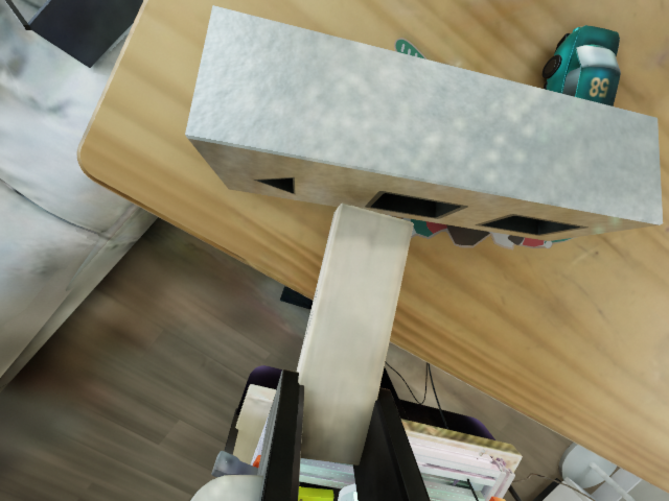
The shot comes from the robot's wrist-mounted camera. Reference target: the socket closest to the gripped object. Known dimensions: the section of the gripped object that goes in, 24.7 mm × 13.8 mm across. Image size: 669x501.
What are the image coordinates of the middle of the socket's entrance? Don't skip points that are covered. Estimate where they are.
(412, 206)
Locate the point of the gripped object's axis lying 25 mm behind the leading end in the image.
(356, 288)
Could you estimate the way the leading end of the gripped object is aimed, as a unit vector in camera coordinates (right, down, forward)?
[0.23, -0.97, 0.08]
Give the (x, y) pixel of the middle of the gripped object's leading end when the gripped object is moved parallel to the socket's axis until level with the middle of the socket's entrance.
(373, 199)
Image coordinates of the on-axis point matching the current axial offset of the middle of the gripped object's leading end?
(411, 223)
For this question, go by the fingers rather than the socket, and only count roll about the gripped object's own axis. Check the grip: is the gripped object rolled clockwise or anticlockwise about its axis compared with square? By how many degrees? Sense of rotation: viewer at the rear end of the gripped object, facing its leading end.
2° anticlockwise
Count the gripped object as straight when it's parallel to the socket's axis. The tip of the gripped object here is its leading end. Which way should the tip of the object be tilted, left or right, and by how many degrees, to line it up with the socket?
Left, 7 degrees
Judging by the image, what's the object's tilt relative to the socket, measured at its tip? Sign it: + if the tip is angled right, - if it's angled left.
7°
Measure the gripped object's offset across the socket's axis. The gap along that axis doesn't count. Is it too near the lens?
Yes
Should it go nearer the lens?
No
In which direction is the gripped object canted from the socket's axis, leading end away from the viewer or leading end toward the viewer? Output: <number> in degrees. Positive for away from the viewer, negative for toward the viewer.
-1
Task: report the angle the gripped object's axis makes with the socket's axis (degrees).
7
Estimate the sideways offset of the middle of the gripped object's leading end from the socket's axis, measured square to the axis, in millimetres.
14.5
